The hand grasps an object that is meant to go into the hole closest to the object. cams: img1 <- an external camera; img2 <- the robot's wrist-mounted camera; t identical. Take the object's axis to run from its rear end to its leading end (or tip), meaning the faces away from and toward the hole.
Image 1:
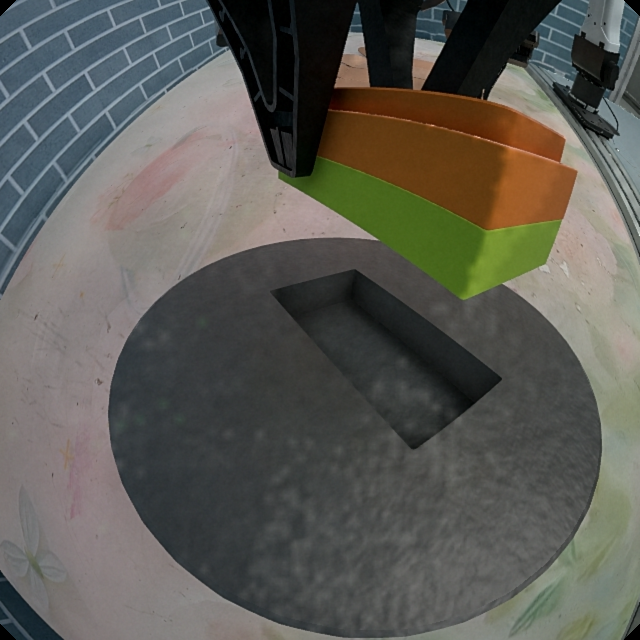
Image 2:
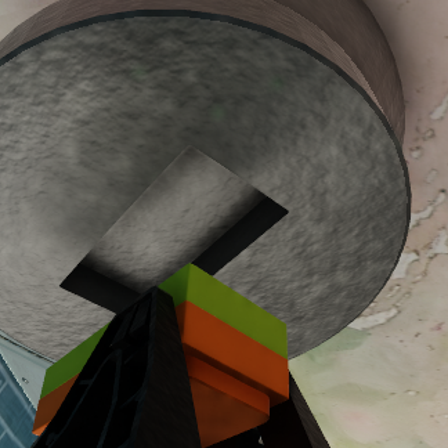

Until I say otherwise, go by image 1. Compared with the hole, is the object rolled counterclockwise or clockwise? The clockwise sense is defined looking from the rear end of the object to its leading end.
clockwise

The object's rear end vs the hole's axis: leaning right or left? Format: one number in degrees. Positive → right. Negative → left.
1

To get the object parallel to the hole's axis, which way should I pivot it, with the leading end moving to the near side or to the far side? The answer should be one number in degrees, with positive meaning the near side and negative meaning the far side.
4

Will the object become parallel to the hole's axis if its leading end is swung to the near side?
yes
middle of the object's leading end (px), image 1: (395,206)
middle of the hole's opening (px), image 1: (376,330)
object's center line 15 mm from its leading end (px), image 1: (404,140)
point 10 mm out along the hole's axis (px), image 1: (381,301)
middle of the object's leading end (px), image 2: (154,350)
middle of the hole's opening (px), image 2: (165,251)
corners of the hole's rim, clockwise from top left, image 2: (189,143), (289,211), (148,329), (58,286)
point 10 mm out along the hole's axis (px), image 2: (164,275)
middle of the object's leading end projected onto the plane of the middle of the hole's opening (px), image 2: (159,250)
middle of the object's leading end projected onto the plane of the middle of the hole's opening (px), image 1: (374,334)

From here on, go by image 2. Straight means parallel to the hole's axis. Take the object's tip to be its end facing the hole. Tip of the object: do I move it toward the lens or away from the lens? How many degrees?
Away from the lens, 2°

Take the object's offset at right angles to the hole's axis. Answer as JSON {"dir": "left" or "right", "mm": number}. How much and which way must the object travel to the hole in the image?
{"dir": "right", "mm": 1.8}
